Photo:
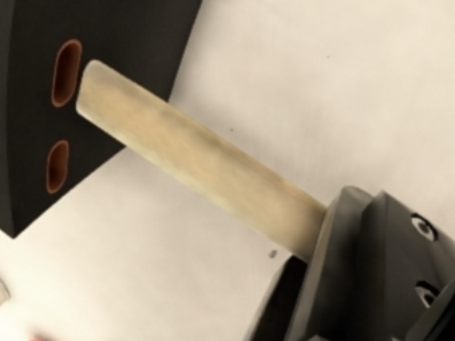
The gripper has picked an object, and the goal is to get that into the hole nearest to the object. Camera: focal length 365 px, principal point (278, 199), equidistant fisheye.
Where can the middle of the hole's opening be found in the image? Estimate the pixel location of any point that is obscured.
(66, 73)
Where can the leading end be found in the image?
(84, 85)
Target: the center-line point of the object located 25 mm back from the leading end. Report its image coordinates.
(175, 145)
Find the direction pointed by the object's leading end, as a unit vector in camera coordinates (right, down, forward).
[-0.84, -0.54, -0.05]
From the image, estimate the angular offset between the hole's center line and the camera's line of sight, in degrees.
54°
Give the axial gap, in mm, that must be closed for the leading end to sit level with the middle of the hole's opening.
8.7 mm
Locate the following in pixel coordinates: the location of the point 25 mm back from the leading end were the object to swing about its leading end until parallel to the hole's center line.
(182, 133)
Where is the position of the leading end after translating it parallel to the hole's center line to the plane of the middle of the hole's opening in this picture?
(57, 71)
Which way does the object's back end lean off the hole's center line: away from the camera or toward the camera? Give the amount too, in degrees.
0°
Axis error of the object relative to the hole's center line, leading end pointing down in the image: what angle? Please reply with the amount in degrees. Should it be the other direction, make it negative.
-6
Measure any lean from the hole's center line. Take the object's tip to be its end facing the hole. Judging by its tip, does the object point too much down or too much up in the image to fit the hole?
up
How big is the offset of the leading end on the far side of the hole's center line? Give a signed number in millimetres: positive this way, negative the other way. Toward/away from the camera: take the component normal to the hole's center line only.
-3.7
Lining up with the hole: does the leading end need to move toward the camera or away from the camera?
away
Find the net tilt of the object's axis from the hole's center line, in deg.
6°
